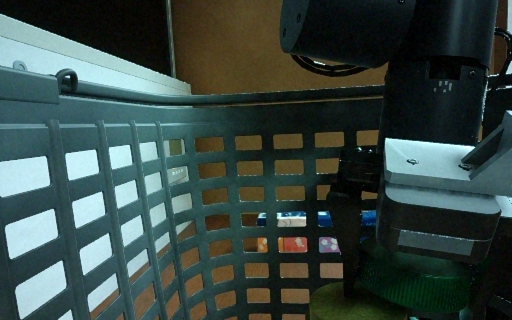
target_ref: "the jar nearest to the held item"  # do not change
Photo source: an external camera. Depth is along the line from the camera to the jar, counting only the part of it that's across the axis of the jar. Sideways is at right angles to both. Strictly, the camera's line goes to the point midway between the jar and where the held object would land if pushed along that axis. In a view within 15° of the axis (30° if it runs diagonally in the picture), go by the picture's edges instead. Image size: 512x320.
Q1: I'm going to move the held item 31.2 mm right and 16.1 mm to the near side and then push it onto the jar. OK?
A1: Not yet. That move goes the wrong way. Tilt the held item's rear end 8° left, pivoting on its leading end. Shift the held item 31.2 mm left and 16.1 mm to the near side. Then slide it straight on.
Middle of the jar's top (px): (356, 302)
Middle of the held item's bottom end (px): (408, 283)
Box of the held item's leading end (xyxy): [355, 261, 467, 313]
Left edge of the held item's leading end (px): (354, 271)
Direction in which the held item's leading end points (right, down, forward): [-0.09, 0.99, 0.12]
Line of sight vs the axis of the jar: 62°
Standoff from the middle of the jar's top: 8.4 mm
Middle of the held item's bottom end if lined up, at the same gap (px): (355, 289)
